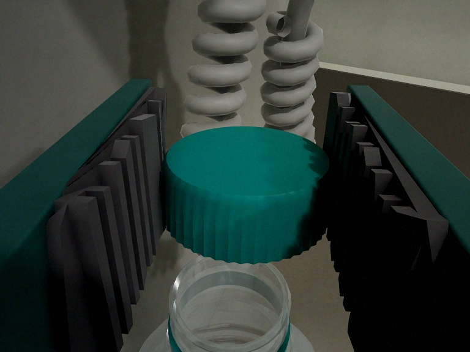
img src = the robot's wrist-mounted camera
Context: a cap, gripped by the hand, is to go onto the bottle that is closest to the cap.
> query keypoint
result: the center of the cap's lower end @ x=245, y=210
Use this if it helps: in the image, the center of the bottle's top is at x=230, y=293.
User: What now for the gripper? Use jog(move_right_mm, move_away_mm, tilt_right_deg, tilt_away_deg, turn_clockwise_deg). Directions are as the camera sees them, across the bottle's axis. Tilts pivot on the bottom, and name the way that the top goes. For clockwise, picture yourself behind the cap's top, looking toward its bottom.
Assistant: jog(-2.4, -2.6, 1, -11, 0)
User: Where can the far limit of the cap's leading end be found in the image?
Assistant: x=246, y=172
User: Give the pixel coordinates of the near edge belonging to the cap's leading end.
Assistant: x=244, y=264
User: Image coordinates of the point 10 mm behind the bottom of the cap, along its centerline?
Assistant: x=247, y=164
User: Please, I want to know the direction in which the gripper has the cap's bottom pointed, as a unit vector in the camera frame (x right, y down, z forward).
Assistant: [-0.02, 0.88, 0.47]
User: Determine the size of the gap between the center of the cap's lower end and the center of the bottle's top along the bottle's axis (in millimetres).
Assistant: 23.7
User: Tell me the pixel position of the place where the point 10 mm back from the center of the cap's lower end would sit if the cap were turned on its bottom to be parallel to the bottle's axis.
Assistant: x=247, y=170
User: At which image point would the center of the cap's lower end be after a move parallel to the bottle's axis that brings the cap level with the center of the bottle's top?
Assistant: x=241, y=284
